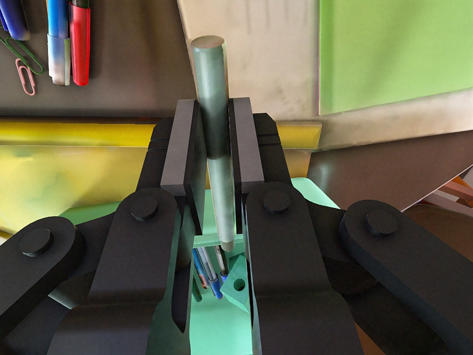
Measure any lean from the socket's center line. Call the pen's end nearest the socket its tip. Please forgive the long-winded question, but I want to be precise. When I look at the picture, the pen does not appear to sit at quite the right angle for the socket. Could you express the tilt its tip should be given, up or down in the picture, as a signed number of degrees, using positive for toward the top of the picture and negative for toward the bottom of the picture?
+7.5°
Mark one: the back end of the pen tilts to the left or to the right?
right
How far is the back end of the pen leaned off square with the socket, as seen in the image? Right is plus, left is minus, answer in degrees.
6.9°
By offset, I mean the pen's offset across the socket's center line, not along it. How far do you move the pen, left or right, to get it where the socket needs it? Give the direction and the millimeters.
6 mm left
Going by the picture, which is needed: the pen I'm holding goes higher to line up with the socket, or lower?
higher
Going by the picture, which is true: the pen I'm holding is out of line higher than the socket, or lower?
lower
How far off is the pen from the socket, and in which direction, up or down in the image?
2 mm down
